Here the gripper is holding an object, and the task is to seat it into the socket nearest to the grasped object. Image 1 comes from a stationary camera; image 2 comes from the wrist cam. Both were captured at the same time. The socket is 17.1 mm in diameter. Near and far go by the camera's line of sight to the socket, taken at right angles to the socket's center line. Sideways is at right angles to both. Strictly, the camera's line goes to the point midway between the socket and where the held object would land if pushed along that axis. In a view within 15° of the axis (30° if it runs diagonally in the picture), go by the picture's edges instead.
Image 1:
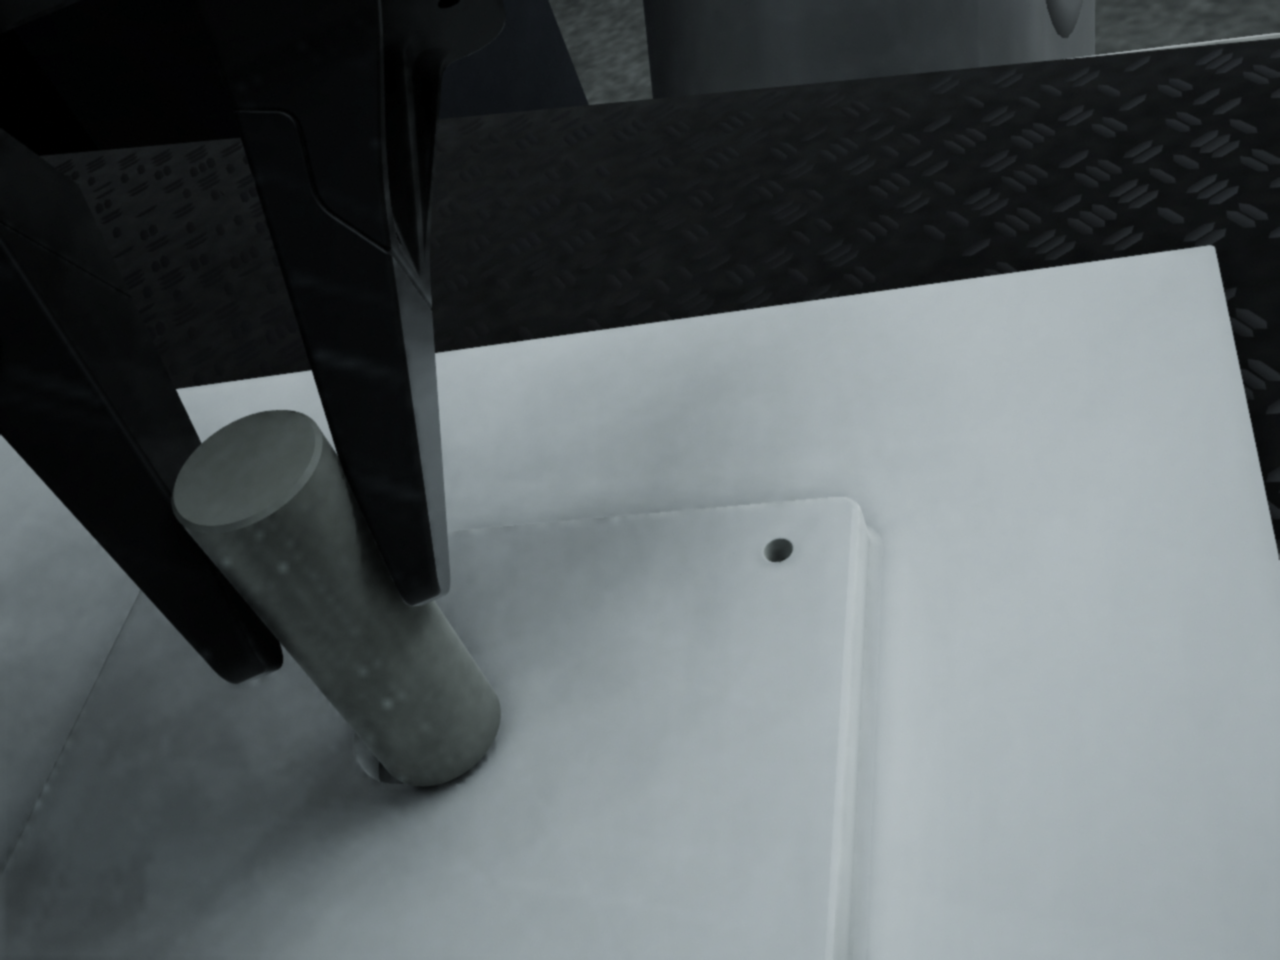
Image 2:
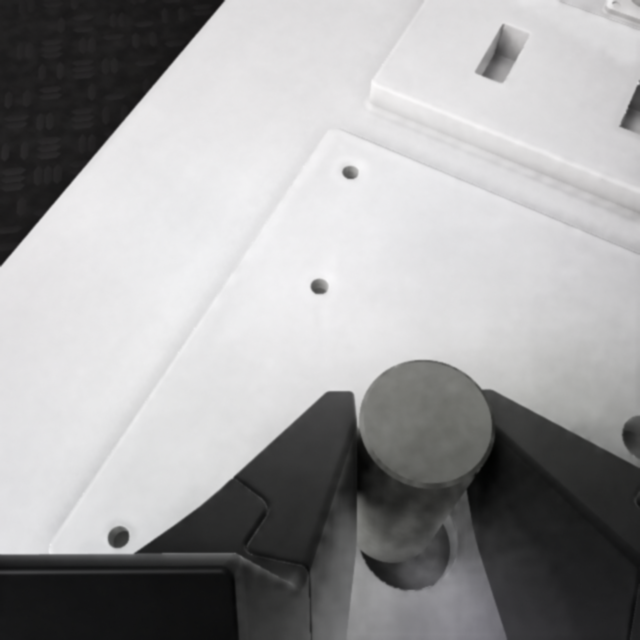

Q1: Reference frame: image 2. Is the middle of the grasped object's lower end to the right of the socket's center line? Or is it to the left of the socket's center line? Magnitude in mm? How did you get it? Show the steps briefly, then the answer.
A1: Lower end at (390, 516), socket at (408, 538)
Gap along the axis ≈ 0.8 mm
Pushed straight in, it lands at (390, 517)
Its miss has a component of 17.4 px left
Scale that way ≈ 5.63 px/mm
Offset = 17.4 / 5.63 = 3.1 mm
=> Left, 3.1 mm

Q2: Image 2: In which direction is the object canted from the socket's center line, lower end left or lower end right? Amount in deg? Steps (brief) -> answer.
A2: Lower end at (390, 516)
30 mm back along its center line: (409, 467)
If it were straight, that would be at (413, 470)
The difference has a component of 3.7 px left
At about 7.06 px/mm, that's 3.7 / 7.06 = 0.5 mm
Its back end leans asin(0.5 / 30) = 1° that way, so its lower end points right
=> Right, 1°

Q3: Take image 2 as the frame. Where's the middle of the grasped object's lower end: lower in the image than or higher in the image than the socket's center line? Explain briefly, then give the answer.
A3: Lower end at (390, 516), socket at (408, 538)
Gap along the axis ≈ 0.8 mm
Pushed straight in, it lands at (390, 517)
Its miss has a component of 21.2 px toward the top of the picture
Scale that way ≈ 5.76 px/mm
Offset = 21.2 / 5.76 = 3.7 mm
=> Higher

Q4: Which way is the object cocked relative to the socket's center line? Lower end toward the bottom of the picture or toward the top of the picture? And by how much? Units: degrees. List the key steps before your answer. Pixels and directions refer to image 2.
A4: Lower end at (390, 516)
30 mm back along its center line: (409, 467)
If it were straight, that would be at (413, 470)
The difference has a component of 3.1 px toward the top of the picture
At about 6.97 px/mm, that's 3.1 / 6.97 = 0.4 mm
Its back end leans asin(0.4 / 30) = 1° that way, so its lower end points toward the bottom of the picture
=> Down, 1°
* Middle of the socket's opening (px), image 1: (416, 721)
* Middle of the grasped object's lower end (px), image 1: (441, 729)
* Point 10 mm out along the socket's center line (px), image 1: (381, 678)
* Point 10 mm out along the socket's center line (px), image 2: (416, 526)
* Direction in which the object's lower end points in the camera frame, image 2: [0.00, 0.46, 0.89]
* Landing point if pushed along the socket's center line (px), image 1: (443, 733)
